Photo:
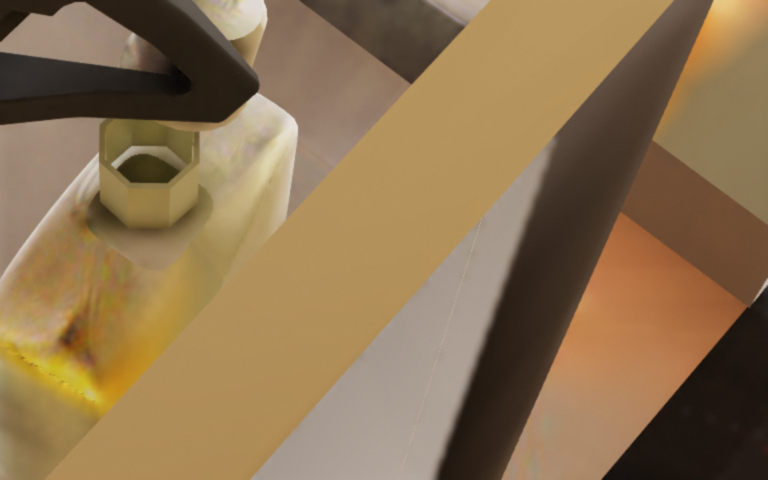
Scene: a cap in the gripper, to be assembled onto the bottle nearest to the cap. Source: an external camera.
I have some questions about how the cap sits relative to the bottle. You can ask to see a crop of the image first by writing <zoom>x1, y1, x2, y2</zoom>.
<zoom>80, 0, 370, 290</zoom>
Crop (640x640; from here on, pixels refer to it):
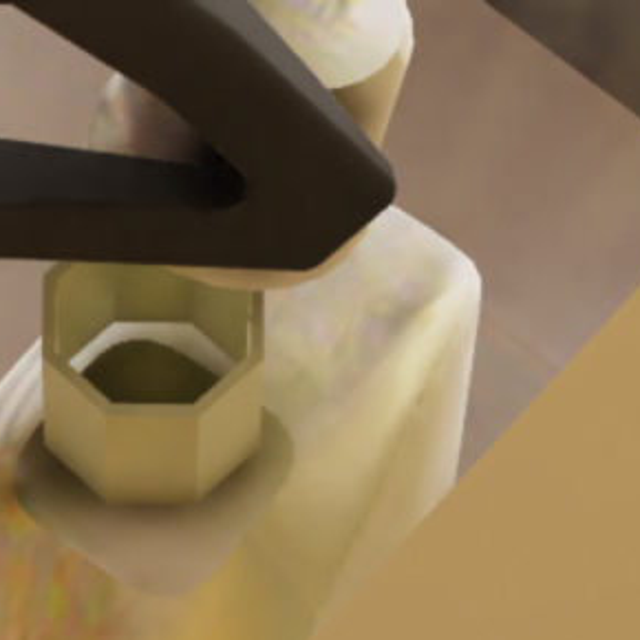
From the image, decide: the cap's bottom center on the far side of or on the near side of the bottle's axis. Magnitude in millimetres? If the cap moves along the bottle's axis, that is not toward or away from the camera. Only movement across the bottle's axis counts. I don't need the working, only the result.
Far side, 8.0 mm
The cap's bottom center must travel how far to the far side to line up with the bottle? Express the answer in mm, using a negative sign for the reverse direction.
-8.0
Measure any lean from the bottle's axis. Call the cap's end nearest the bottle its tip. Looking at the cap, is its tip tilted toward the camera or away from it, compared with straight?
toward
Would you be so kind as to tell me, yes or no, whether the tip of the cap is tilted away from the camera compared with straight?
No
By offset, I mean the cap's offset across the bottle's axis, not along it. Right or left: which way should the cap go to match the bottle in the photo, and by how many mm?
Left, 7.3 mm
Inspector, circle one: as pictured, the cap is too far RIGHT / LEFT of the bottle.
Right
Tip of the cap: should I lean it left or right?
Right.
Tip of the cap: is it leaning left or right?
Left.
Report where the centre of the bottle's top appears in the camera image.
(153, 317)
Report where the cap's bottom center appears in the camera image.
(229, 175)
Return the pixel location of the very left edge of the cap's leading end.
(83, 151)
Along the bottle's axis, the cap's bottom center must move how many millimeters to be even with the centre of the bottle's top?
16.5 mm
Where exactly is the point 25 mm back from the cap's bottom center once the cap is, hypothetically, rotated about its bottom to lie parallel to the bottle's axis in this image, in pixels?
(234, 52)
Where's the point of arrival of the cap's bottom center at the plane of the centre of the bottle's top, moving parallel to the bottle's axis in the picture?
(226, 250)
